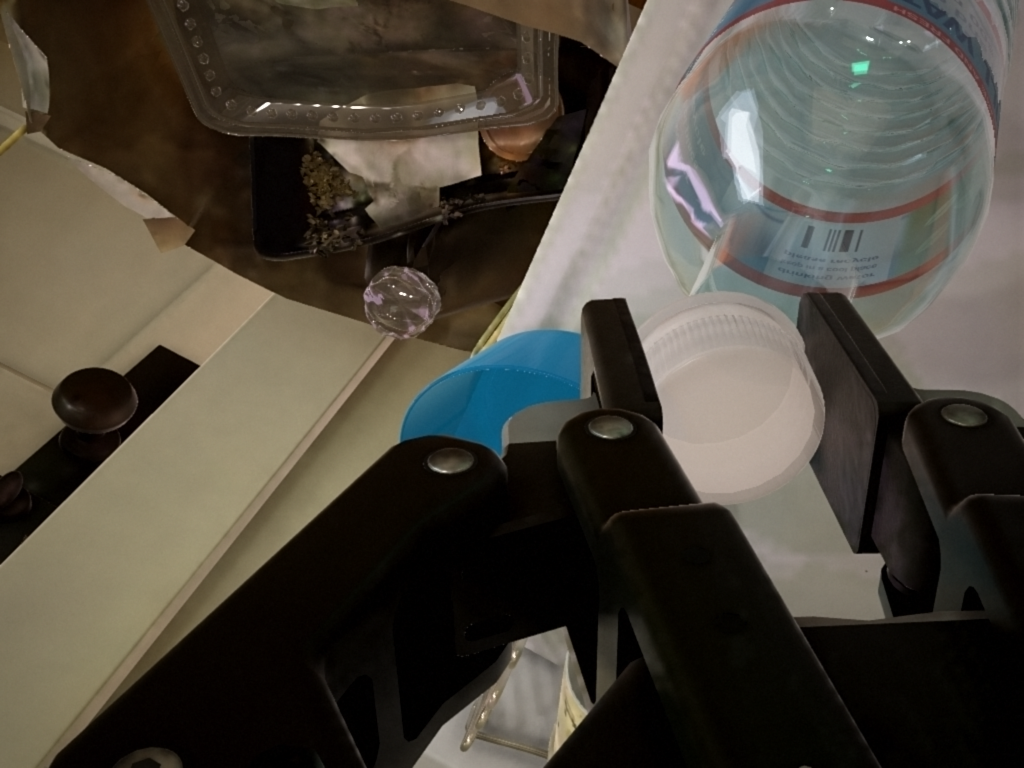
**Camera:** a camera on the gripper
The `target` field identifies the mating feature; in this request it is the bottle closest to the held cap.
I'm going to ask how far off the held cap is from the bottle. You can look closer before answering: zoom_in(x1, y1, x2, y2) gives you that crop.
zoom_in(500, 200, 870, 570)
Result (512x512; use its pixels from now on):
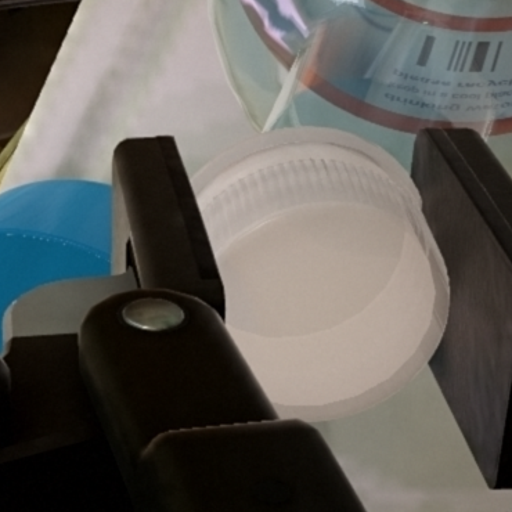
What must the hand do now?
Tilt the held cap's back end 20.3 degrees left and 12.3 degrees to the far side, pivoting on its leading end. Move the held cap 4.3 mm right and 1.1 mm to the near side. Then slide it straight on.
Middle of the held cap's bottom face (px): (293, 244)
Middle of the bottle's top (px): (362, 172)
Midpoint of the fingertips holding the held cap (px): (288, 212)
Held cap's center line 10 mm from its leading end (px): (310, 293)
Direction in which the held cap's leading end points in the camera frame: [-0.02, -0.51, 0.86]
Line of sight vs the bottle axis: 34.8 degrees
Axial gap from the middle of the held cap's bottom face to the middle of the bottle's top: 15.6 mm
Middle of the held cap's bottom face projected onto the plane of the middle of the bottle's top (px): (324, 167)
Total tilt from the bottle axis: 23.6 degrees
